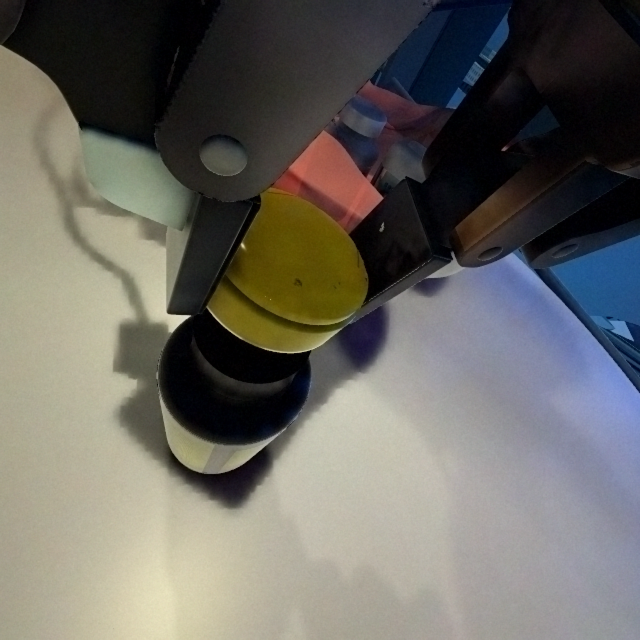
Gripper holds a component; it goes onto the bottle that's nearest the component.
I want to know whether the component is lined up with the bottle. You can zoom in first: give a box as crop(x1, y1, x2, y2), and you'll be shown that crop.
crop(100, 130, 380, 410)
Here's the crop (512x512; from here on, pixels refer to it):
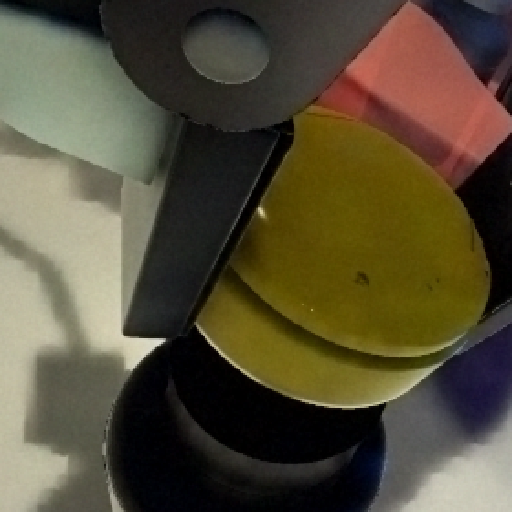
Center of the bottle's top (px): (289, 359)
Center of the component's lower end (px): (321, 281)
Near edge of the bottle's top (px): (248, 457)
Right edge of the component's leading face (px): (437, 344)
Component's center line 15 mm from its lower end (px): (368, 208)
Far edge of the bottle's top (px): (321, 283)
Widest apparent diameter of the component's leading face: 289 px
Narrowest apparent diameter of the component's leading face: 201 px
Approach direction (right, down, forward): [-0.38, 0.52, 0.77]
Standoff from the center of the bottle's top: 8.2 mm
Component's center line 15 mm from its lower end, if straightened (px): (353, 205)
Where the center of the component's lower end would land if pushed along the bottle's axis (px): (307, 314)

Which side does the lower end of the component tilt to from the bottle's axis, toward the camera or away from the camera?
Toward

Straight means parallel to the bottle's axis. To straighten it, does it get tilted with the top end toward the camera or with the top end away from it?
Top toward

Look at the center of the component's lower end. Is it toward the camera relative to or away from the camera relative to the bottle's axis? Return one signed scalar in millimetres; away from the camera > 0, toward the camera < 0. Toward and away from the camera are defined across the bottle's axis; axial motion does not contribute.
+8.9

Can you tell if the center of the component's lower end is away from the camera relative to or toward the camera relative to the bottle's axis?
Away

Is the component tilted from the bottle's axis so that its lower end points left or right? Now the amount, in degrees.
Left, 7.0°
